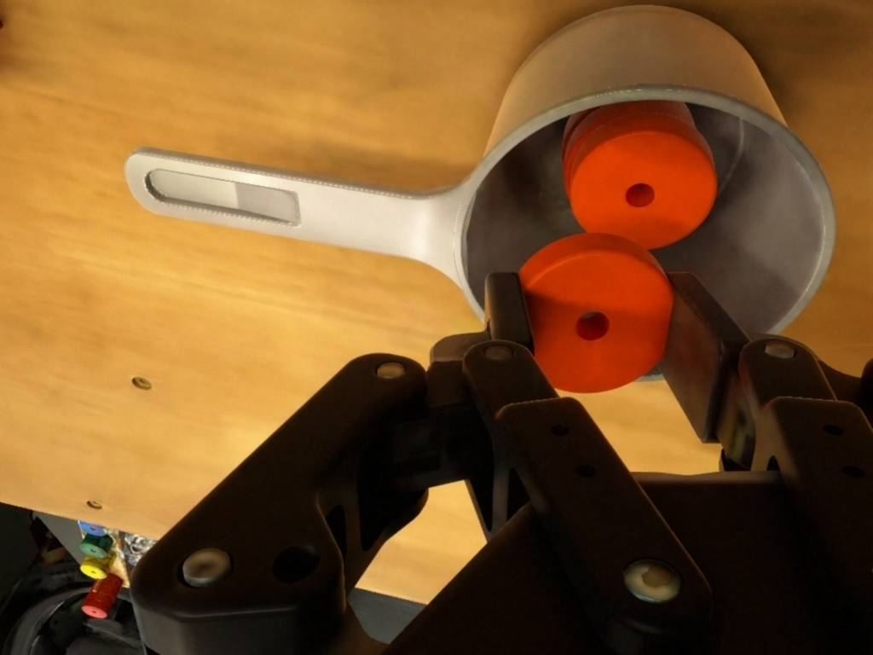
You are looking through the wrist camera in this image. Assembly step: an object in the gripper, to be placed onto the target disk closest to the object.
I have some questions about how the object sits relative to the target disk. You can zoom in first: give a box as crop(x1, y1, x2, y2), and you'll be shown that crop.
crop(390, 70, 830, 510)
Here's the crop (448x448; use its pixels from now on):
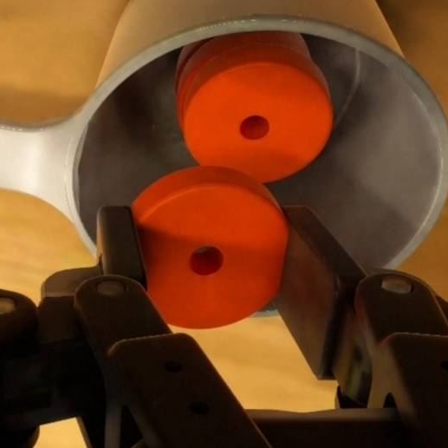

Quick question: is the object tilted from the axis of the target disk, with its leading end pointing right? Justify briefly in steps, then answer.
Leading end at (199, 239)
10 mm back along its center line: (207, 262)
If it were straight, that would be at (199, 270)
The difference has a component of 9.0 px right
At about 4.72 px/mm, that's 9.0 / 4.72 = 1.9 mm
Its rear end leans asin(1.9 / 10) = 11° that way, so its leading end points left
=> no

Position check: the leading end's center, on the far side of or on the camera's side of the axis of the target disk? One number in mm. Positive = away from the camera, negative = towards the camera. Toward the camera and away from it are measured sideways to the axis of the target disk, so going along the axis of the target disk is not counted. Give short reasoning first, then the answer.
Leading end at (199, 239), target disk at (256, 127)
Gap along the axis ≈ 38.1 mm
Pushed straight on, it lands at (202, 141)
Its miss has a component of 10.5 px away from the camera
Scale that way ≈ 3.23 px/mm
Offset = 10.5 / 3.23 = 3.3 mm
=> +3.3

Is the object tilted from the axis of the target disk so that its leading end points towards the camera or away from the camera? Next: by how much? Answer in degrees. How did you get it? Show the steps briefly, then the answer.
Leading end at (199, 239)
10 mm back along its center line: (207, 262)
If it were straight, that would be at (199, 270)
The difference has a component of 6.6 px towards the camera
At about 3.33 px/mm, that's 6.6 / 3.33 = 2.0 mm
Its rear end leans asin(2.0 / 10) = 12° that way, so its leading end points away from the camera
=> away, 12°
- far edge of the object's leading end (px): (205, 305)
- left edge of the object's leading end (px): (118, 248)
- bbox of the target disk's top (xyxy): [183, 62, 333, 184]
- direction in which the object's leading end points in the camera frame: [0.00, -0.52, 0.85]
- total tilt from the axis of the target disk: 16°
